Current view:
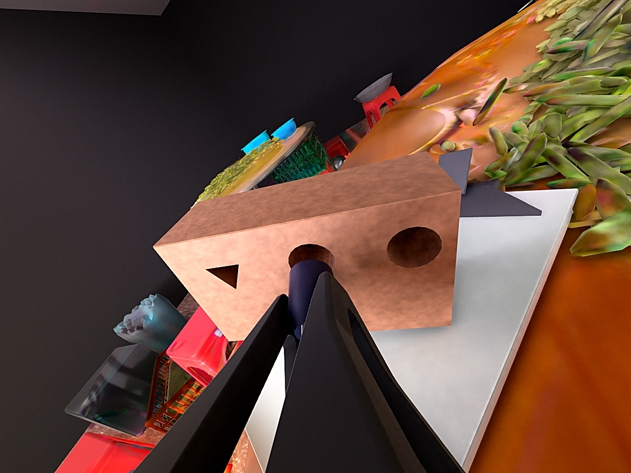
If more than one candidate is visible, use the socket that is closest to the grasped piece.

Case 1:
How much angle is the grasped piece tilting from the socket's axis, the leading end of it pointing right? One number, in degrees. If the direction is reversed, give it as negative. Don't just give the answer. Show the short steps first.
Leading end at (311, 276)
10 mm back along its center line: (312, 294)
If it were straight, that would be at (308, 294)
The difference has a component of 3.8 px right
At about 2.62 px/mm, that's 3.8 / 2.62 = 1.5 mm
Its back end leans asin(1.5 / 10) = 9° that way, so its leading end points left
Answer: -9

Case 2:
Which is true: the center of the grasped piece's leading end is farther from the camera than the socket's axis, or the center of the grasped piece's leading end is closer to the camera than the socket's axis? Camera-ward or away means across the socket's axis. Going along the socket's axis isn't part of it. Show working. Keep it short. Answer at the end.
Leading end at (311, 276), socket at (311, 262)
Gap along the axis ≈ 4.8 mm
Pushed straight in, it lands at (312, 268)
Its miss has a component of 5.3 px farther from the camera
Scale that way ≈ 1.72 px/mm
Offset = 5.3 / 1.72 = 3.1 mm
Answer: farther

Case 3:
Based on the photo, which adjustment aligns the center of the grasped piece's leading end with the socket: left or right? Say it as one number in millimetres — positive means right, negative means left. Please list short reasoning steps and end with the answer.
Leading end at (311, 276), socket at (311, 262)
Gap along the axis ≈ 4.8 mm
Pushed straight in, it lands at (312, 268)
Its miss has a component of 1.1 px right
Scale that way ≈ 2.34 px/mm
Offset = 1.1 / 2.34 = 0.5 mm
Answer: -0.5

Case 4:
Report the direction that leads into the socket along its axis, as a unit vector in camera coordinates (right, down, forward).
[0.09, -0.58, 0.81]

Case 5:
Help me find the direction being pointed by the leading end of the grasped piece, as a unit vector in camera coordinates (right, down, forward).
[-0.06, -0.59, 0.81]

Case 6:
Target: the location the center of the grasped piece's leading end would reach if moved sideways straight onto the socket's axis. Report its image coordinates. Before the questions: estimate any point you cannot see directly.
(310, 270)
